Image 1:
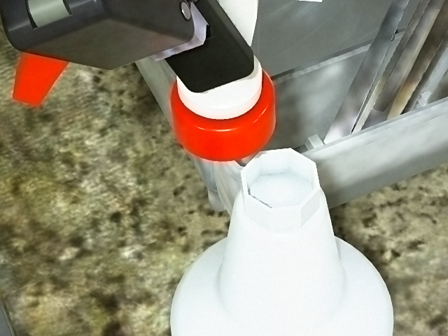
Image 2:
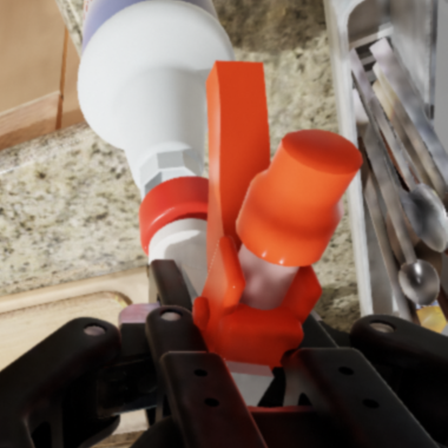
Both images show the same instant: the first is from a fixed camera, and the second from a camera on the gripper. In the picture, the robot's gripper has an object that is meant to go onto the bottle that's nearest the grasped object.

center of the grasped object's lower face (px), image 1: (224, 120)
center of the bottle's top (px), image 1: (280, 179)
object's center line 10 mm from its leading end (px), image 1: (222, 100)
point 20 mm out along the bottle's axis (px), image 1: (279, 142)
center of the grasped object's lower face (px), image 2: (183, 212)
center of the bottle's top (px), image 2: (171, 191)
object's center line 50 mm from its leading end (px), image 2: (201, 322)
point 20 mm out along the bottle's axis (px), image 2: (176, 223)
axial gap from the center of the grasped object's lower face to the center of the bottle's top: 33.1 mm
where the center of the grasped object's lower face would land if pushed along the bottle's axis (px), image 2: (174, 157)
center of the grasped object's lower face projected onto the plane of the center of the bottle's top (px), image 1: (227, 182)
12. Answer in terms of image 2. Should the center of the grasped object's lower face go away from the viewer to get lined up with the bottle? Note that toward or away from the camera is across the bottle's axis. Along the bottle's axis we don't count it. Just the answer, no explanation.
yes
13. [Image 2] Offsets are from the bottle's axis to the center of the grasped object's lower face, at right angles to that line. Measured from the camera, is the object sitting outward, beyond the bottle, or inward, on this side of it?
Inward
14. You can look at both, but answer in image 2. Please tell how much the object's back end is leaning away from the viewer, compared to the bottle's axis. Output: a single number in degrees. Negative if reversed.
-0.6
